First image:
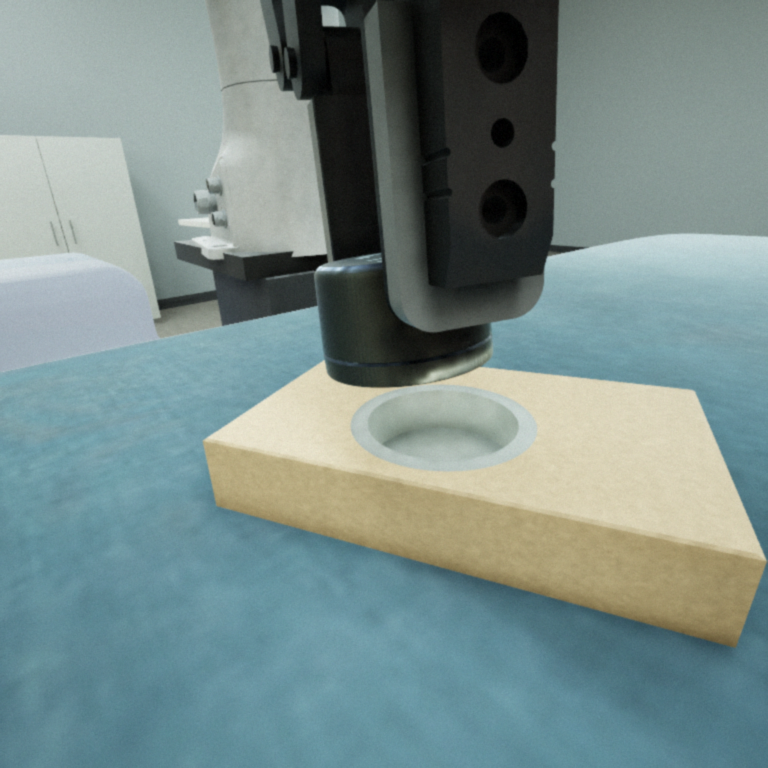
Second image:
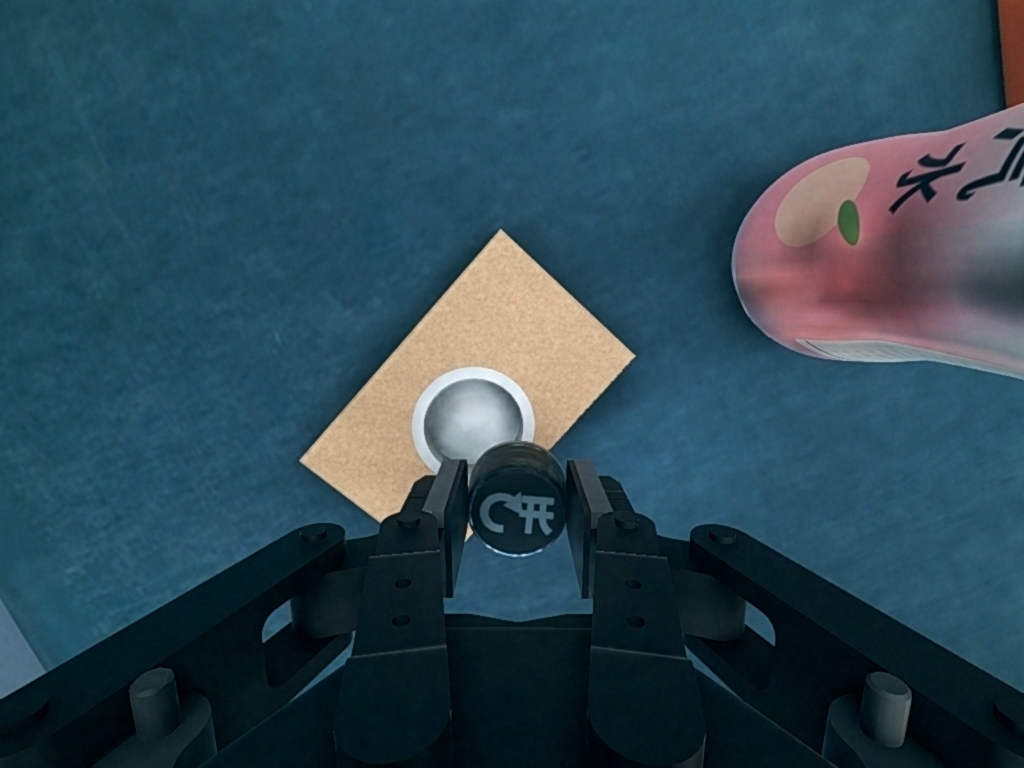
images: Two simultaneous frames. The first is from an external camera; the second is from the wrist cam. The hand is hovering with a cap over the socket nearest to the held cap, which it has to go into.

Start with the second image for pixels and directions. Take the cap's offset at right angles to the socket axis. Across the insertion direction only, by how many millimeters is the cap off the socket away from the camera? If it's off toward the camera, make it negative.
+15.2 mm
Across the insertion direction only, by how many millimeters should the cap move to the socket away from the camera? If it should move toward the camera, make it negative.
-15.2 mm
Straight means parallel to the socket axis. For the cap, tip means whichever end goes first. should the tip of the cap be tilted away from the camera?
yes
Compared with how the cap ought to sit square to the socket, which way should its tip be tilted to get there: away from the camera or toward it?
Away from the camera
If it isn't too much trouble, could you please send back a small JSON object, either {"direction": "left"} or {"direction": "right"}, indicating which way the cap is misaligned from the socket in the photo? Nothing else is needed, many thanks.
{"direction": "right"}
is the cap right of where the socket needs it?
yes
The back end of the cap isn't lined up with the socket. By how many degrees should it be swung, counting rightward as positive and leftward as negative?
+6.4°
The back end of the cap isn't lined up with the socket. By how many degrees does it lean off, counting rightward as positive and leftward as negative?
-6.4°
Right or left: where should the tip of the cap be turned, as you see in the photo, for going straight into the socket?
left
